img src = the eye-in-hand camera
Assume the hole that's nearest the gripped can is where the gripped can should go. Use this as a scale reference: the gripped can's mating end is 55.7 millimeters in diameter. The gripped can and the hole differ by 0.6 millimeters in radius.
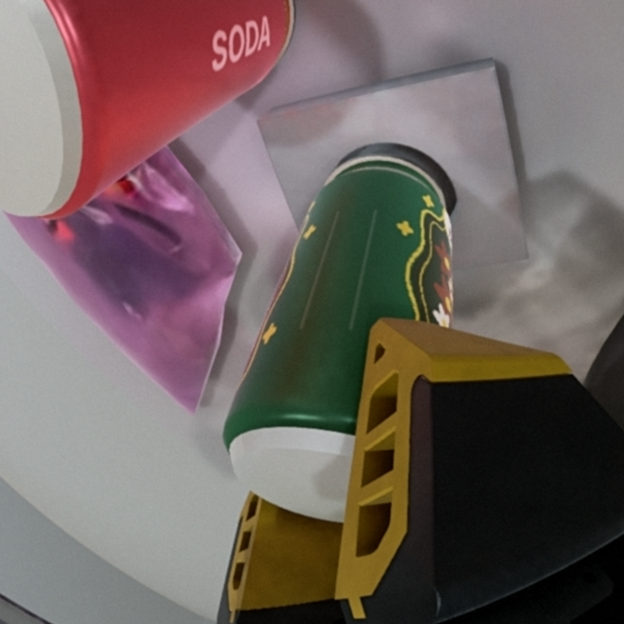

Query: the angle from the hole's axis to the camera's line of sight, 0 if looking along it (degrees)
31

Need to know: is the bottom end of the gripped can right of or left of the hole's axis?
Left

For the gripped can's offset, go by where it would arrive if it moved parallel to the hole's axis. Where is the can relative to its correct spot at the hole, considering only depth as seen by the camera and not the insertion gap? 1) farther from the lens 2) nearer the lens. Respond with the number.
1

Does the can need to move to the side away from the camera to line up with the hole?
No

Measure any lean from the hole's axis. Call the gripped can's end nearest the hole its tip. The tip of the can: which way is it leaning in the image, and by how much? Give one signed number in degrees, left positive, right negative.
5°

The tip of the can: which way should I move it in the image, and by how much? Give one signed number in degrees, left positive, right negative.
-5°

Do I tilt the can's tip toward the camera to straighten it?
No.

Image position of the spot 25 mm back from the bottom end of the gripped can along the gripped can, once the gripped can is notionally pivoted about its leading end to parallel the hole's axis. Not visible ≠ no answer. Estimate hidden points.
(371, 241)

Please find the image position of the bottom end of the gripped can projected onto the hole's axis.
(388, 209)

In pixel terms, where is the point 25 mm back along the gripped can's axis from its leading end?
(375, 245)

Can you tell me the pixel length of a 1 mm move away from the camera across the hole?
2.0

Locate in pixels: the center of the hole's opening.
(390, 204)

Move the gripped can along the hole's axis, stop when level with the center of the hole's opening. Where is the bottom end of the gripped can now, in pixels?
(384, 204)

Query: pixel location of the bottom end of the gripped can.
(382, 209)
